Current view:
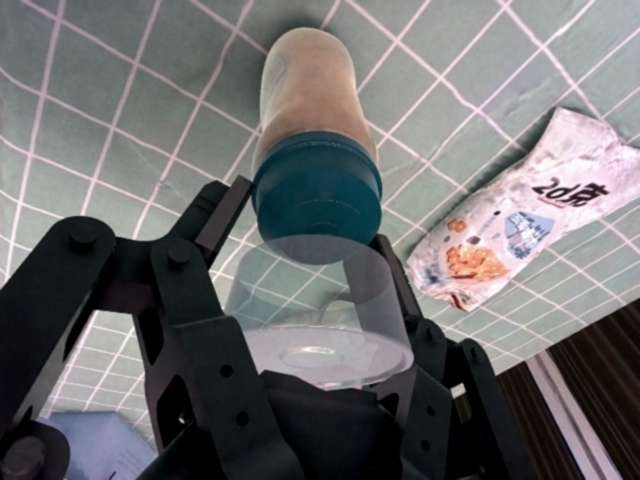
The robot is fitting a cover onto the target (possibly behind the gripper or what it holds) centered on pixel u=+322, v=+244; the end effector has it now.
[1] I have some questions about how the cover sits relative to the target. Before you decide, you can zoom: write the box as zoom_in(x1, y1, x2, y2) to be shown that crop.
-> zoom_in(160, 160, 380, 380)
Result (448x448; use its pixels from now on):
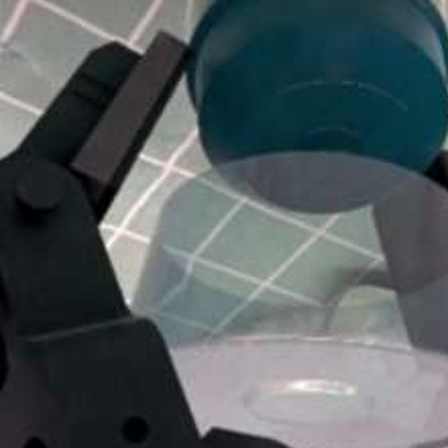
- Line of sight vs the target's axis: 45 degrees
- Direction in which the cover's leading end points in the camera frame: [0.02, -0.82, 0.58]
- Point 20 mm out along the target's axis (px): (340, 272)
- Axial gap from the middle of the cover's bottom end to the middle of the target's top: 9.7 mm
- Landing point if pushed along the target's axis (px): (310, 197)
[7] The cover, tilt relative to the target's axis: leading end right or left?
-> Right
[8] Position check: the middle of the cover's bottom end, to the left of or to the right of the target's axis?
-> Left
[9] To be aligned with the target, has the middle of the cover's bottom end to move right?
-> Yes
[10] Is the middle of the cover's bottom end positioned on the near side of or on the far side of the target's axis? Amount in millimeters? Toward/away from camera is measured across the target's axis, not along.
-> Far side, 5.4 mm
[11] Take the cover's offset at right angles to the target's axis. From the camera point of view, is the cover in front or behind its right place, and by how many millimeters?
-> Behind, 5.4 mm
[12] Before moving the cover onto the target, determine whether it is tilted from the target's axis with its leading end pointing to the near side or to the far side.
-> Near side
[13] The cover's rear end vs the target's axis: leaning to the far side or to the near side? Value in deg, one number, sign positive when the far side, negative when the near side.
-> 11
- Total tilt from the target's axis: 12 degrees
